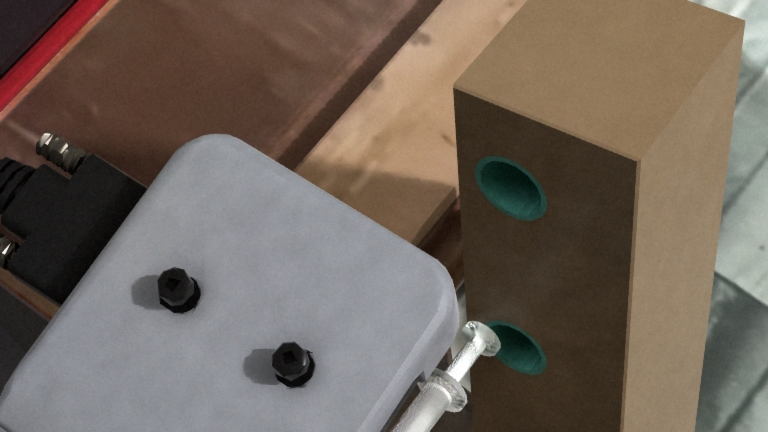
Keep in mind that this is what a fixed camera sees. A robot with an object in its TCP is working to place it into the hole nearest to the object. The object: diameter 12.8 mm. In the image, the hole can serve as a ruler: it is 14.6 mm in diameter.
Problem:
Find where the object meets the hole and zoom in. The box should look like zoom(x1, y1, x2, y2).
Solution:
zoom(390, 192, 630, 432)
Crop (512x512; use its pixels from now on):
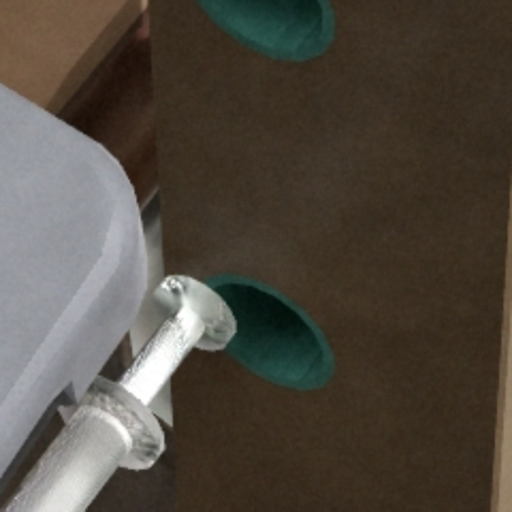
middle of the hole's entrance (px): (265, 332)
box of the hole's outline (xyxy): [208, 283, 323, 380]
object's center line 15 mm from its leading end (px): (125, 402)
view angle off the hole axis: 59°
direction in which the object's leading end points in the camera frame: [0.56, -0.64, 0.53]
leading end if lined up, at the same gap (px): (258, 342)
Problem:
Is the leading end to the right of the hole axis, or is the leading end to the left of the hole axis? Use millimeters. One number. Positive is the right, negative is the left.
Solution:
-7.5
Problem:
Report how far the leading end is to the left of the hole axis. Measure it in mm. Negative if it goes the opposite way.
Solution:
7.5
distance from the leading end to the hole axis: 7.8 mm
